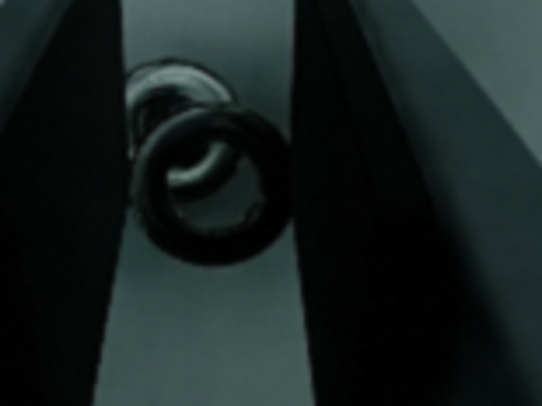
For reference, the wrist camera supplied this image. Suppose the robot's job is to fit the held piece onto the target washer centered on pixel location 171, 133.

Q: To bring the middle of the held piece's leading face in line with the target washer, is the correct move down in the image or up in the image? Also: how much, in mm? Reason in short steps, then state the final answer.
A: Leading end at (213, 182), target washer at (171, 133)
Gap along the axis ≈ 14.5 mm
Pushed straight on, it lands at (234, 154)
Its miss has a component of 19.4 px down in the image
Scale that way ≈ 7.39 px/mm
Offset = 19.4 / 7.39 = 2.6 mm
=> up, 2.6 mm
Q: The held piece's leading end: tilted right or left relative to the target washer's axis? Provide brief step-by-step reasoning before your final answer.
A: Leading end at (213, 182)
10 mm back along its center line: (211, 208)
If it were straight, that would be at (194, 207)
The difference has a component of 16.5 px right
At about 9.37 px/mm, that's 16.5 / 9.37 = 1.8 mm
Its tail end leans asin(1.8 / 10) = 10° that way, so its leading end points left
=> left
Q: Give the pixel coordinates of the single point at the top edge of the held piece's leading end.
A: (212, 98)
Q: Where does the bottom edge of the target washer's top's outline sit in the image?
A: (172, 204)
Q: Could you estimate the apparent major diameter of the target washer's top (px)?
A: 147 px
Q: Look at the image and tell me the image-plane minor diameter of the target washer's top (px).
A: 138 px
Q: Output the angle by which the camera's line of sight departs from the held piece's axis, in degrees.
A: 15 degrees
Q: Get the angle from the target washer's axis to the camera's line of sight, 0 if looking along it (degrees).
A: 18 degrees
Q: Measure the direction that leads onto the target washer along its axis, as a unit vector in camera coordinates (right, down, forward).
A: [0.17, -0.25, 0.95]
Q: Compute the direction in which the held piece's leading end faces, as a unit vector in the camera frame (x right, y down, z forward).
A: [-0.01, -0.25, 0.97]
